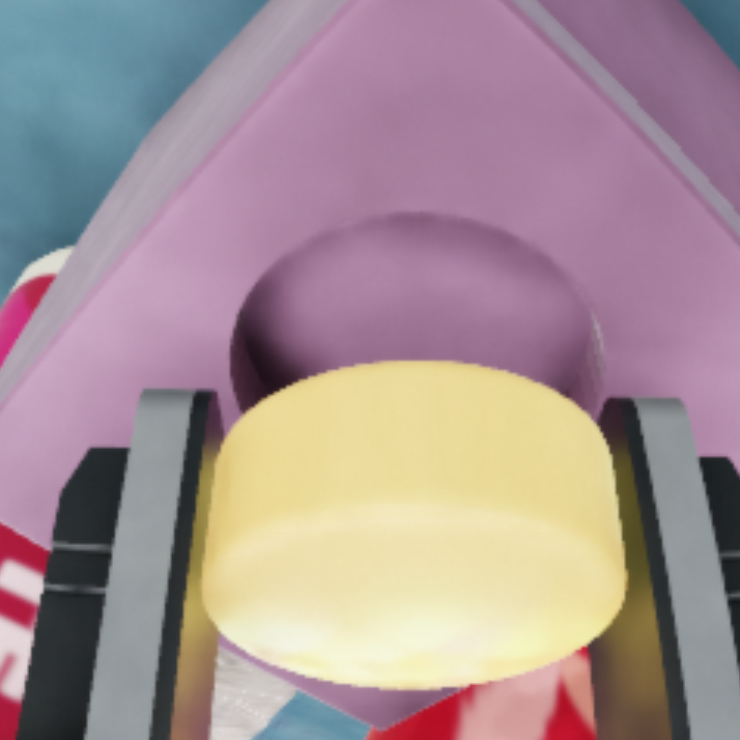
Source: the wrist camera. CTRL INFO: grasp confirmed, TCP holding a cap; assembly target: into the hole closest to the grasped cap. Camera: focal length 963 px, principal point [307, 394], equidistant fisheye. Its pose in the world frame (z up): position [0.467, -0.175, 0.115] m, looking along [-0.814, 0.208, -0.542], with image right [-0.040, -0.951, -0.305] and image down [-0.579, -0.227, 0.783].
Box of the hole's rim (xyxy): [229, 212, 605, 510]

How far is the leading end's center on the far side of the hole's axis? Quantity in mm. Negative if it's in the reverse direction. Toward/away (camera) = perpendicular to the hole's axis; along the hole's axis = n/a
-4.0

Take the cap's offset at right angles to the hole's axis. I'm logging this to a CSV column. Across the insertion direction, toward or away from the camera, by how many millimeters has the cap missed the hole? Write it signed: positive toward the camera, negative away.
4.0
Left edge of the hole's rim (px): [229, 380]
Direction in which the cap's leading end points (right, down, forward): [0.04, -0.80, 0.59]

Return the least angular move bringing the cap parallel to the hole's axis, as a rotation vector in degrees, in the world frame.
[-2, 14, 4]

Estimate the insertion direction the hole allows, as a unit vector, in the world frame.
[-0.27, 0.23, -0.94]

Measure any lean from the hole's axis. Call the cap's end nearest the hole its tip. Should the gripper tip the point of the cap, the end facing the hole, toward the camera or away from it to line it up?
Away from it

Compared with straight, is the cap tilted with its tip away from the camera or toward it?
It's tilted with its tip toward the camera.
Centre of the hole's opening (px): [417, 378]
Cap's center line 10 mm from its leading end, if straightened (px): [416, 544]

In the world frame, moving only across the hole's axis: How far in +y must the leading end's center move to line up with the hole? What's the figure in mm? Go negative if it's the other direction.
-0.7
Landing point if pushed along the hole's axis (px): [415, 350]
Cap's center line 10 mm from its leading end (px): [418, 559]

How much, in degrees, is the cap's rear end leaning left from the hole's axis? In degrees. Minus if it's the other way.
-1
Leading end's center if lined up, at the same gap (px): [418, 497]
